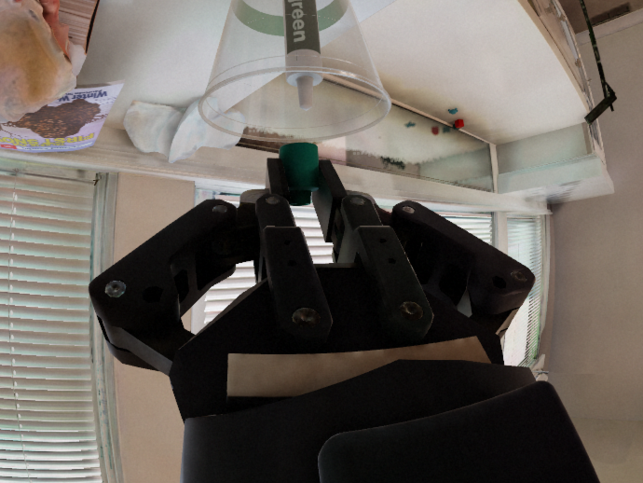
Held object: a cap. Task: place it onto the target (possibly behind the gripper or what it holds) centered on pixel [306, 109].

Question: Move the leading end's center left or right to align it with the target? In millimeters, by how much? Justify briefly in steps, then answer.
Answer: Leading end at (298, 147), target at (306, 109)
Gap along the axis ≈ 16.2 mm
Pushed straight on, it lands at (297, 114)
Its miss has a component of 8.9 px left
Scale that way ≈ 2.1 px/mm
Offset = 8.9 / 2.1 = 4.2 mm
So: 4.2 mm right

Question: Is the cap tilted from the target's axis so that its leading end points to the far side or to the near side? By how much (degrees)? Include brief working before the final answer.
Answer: If it were straight, the cap would be seen about 74° from end-on
It's seen about 73° from end-on
Its back end leans 74 - 73 = 1° to the near side, so its leading end points to the far side
So: 1° to the far side

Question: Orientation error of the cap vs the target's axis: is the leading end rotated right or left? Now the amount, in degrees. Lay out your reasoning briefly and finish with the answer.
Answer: Leading end at (298, 147)
20 mm back along its center line: (299, 189)
If it were straight, that would be at (299, 189)
The difference has a component of 0.1 px left
At about 2.18 px/mm, that's 0.1 / 2.18 = 0.0 mm
Its back end leans asin(0.0 / 20) = 0° that way
So: 0°

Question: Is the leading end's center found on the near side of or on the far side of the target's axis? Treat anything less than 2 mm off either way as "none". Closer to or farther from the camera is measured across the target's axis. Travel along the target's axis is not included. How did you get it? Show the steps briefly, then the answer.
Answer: Leading end at (298, 147), target at (306, 109)
Gap along the axis ≈ 16.2 mm
Pushed straight on, it lands at (297, 114)
Its miss has a component of 4.9 px to the far side
Scale that way ≈ 0.76 px/mm
Offset = 4.9 / 0.76 = 6.4 mm
So: far side
